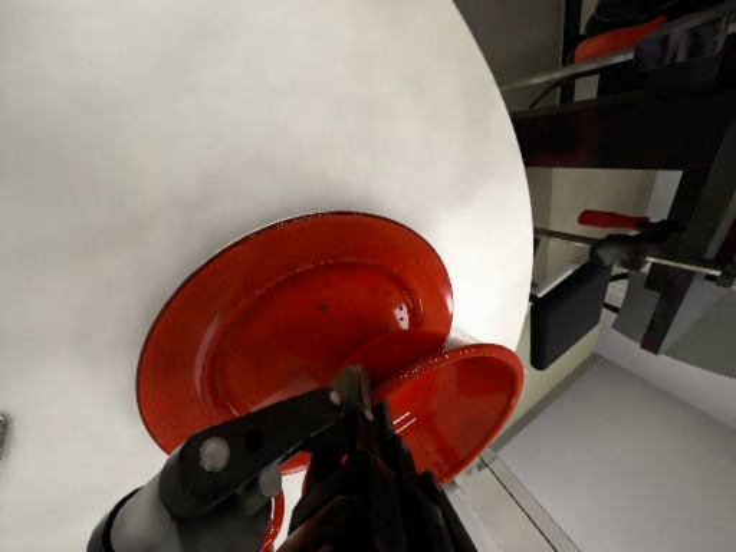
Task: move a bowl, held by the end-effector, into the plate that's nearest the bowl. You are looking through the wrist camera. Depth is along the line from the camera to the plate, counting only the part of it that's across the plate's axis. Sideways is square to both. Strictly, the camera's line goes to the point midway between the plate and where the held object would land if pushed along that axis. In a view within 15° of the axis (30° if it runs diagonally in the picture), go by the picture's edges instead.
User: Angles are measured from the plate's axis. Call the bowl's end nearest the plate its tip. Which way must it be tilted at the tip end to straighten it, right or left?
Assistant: left
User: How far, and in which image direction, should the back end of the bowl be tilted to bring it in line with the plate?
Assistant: 4° to the right
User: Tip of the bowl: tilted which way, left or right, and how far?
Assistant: 4° to the right
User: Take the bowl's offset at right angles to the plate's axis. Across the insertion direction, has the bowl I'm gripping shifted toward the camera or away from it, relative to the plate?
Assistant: It has shifted away from the camera.
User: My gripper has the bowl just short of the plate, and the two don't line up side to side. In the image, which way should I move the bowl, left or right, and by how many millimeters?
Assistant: Left, 23.5 mm
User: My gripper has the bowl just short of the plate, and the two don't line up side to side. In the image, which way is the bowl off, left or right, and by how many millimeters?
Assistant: Right, 23.5 mm
